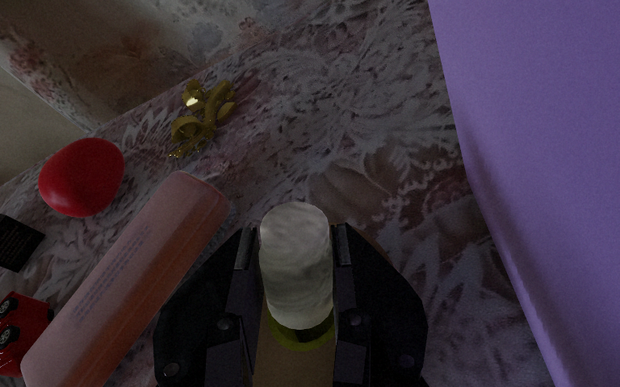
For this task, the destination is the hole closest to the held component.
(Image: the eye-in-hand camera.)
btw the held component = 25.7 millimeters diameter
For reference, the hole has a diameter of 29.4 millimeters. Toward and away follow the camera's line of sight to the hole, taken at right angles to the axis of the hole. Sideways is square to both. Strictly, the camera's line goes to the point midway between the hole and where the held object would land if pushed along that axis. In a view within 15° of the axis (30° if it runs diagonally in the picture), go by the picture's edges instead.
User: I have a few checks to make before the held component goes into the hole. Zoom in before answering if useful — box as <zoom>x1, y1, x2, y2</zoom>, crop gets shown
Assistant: <zoom>180, 117, 450, 387</zoom>
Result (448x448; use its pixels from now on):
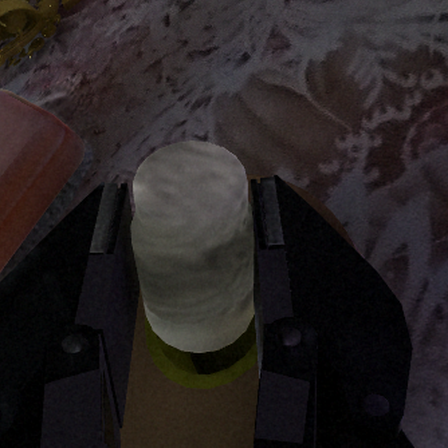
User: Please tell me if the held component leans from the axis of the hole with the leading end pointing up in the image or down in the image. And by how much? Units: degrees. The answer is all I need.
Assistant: 23.7 degrees down
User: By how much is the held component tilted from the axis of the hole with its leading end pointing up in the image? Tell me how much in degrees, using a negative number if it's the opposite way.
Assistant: -23.7
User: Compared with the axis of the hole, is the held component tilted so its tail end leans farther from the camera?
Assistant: no
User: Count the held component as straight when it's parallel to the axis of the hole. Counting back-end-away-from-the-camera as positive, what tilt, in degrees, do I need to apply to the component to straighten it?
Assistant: 10.6 degrees
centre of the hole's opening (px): [209, 310]
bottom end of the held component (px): [200, 304]
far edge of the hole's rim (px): [169, 281]
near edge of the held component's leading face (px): [240, 339]
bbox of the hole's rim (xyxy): [155, 253, 265, 374]
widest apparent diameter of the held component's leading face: 109 px
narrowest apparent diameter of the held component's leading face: 95 px
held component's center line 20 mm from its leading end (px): [196, 253]
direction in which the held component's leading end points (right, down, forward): [0.03, 0.74, 0.67]
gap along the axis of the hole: 5.2 mm
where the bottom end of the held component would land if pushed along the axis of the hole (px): [210, 311]
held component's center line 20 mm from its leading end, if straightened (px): [159, 273]
